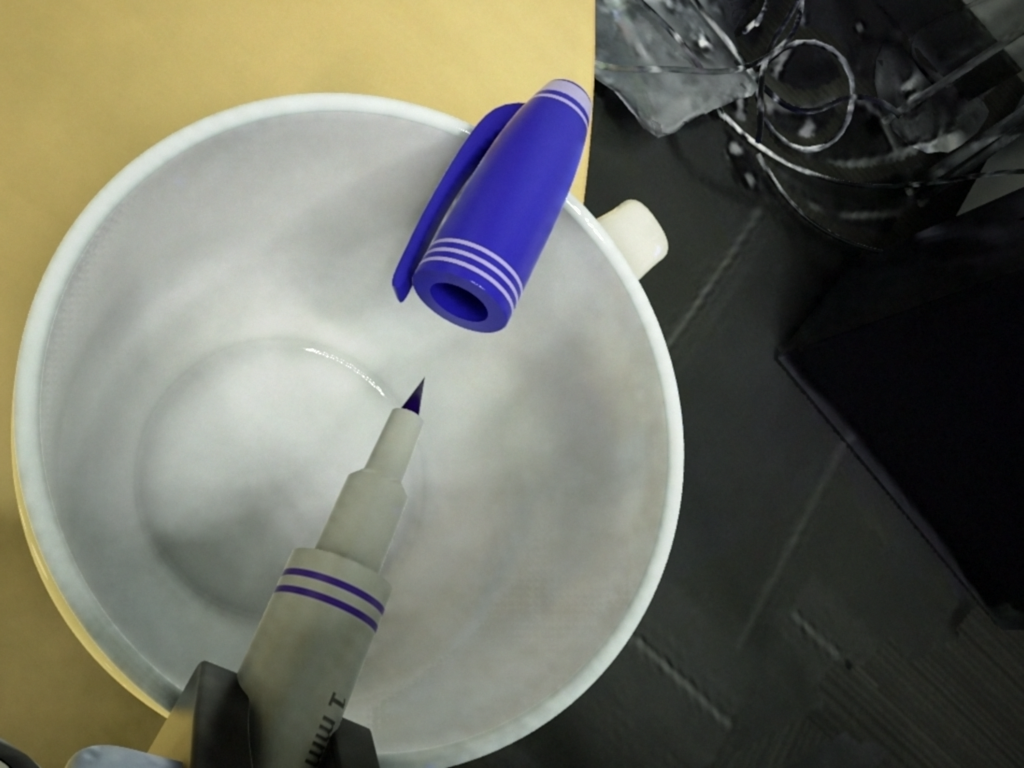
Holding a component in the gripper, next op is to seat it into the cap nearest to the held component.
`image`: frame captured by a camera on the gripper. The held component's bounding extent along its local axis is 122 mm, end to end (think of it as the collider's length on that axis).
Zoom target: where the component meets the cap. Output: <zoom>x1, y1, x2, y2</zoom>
<zoom>280, 240, 560, 520</zoom>
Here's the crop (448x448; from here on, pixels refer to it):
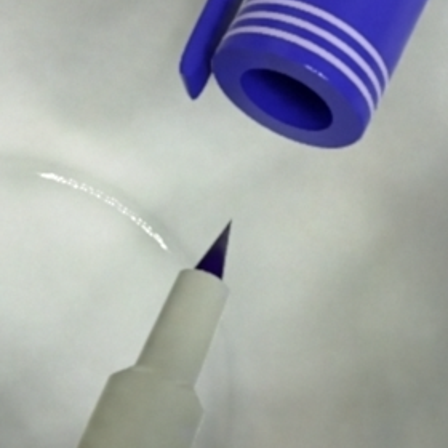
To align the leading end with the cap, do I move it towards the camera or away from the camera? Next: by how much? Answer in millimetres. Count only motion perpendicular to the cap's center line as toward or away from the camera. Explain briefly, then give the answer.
Leading end at (232, 218), cap at (286, 100)
Gap along the axis ≈ 15.6 mm
Pushed straight in, it lands at (295, 97)
Its miss has a component of 6.7 px towards the camera
Scale that way ≈ 4.13 px/mm
Offset = 6.7 / 4.13 = 1.6 mm
So: away, 1.6 mm
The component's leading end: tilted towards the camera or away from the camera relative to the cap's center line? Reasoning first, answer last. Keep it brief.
Leading end at (232, 218)
20 mm back along its center line: (160, 388)
If it were straight, that would be at (142, 386)
The difference has a component of 4.7 px towards the camera
At about 2.63 px/mm, that's 4.7 / 2.63 = 1.8 mm
Its tail end leans asin(1.8 / 20) = 5° that way, so its leading end points away from the camera
So: away
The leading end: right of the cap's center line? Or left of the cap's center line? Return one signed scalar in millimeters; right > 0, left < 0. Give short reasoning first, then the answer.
Leading end at (232, 218), cap at (286, 100)
Gap along the axis ≈ 15.6 mm
Pushed straight in, it lands at (295, 97)
Its miss has a component of 7.1 px right
Scale that way ≈ 9.37 px/mm
Offset = 7.1 / 9.37 = 0.8 mm
So: 0.8
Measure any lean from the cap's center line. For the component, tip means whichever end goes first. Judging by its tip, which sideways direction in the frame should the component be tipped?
Right
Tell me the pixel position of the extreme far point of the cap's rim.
(276, 119)
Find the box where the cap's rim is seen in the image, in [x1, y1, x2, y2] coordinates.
[240, 68, 332, 130]
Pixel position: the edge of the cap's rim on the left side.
(240, 75)
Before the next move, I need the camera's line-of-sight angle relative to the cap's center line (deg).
64 degrees
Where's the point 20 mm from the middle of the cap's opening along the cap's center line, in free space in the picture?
(204, 255)
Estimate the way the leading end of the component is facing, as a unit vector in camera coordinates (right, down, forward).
[0.31, -0.83, 0.47]
